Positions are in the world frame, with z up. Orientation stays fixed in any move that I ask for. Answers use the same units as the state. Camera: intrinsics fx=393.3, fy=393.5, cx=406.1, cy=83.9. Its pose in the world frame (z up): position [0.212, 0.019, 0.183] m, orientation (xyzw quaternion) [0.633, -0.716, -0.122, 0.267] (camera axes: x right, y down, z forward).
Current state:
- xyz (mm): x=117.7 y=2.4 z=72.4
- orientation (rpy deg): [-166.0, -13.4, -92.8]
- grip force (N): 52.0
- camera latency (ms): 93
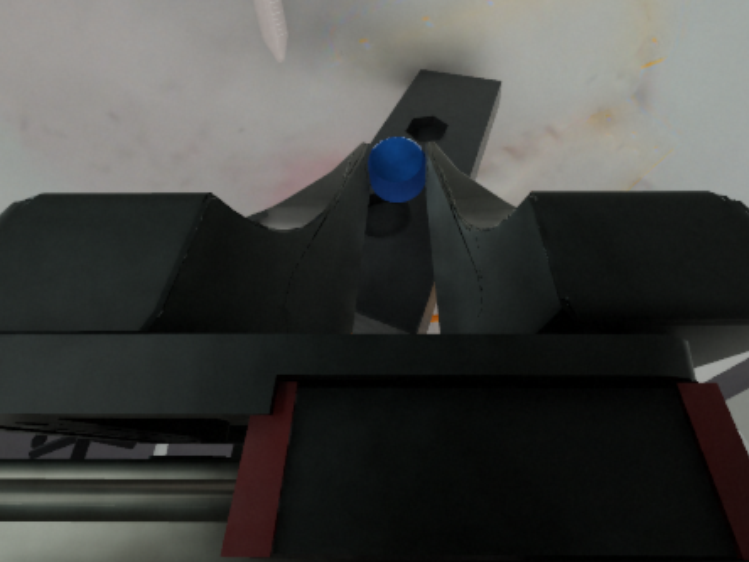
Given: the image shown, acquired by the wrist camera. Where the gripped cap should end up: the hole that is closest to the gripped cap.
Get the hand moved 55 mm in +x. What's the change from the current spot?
x=55.0 y=0.0 z=0.0
